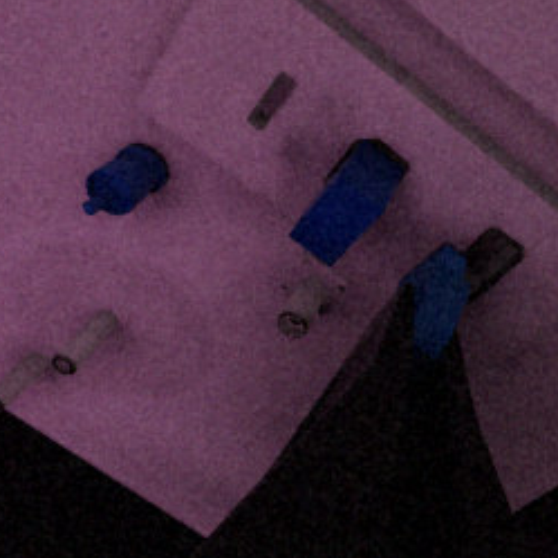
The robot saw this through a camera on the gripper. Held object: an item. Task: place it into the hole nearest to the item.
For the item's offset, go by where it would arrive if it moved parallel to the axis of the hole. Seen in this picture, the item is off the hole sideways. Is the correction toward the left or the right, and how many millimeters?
Toward the right, 11.2 mm
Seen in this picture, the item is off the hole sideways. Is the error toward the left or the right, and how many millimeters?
Toward the left, 11.2 mm
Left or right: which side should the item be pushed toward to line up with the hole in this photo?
right
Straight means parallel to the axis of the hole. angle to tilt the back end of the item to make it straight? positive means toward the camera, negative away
+6°
